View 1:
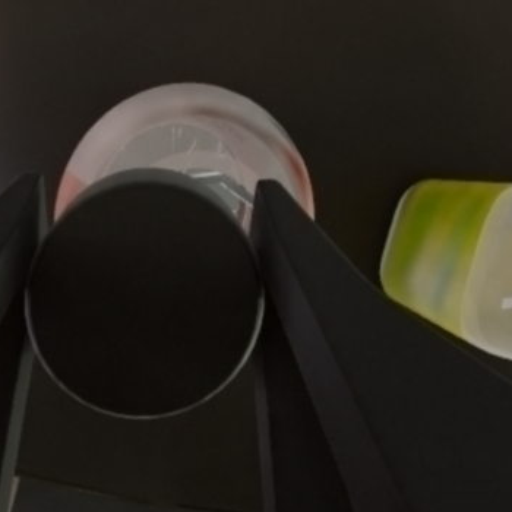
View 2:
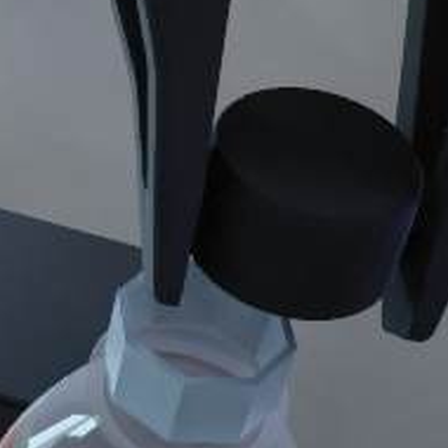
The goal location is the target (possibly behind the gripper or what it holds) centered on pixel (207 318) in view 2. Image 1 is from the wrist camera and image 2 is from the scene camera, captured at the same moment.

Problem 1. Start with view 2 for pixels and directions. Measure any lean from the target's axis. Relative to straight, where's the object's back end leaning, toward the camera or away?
It's leaning away from the camera.
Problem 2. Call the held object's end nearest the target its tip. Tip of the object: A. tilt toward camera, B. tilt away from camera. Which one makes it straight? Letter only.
B
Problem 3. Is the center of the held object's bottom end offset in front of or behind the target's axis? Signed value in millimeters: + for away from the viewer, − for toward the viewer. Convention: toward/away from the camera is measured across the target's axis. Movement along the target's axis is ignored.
3.6
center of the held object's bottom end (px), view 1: (145, 278)
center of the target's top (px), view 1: (199, 253)
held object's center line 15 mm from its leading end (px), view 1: (144, 306)
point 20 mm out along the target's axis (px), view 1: (209, 273)
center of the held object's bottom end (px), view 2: (288, 242)
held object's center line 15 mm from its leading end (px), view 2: (314, 156)
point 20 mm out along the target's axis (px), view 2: (235, 218)
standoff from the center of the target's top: 15.6 mm
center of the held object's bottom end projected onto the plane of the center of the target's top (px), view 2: (264, 318)
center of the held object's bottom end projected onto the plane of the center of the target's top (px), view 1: (146, 262)
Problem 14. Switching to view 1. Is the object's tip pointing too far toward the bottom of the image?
No
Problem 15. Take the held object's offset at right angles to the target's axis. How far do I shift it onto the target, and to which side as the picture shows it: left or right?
8.6 mm to the right
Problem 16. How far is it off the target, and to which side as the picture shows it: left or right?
8.6 mm to the left
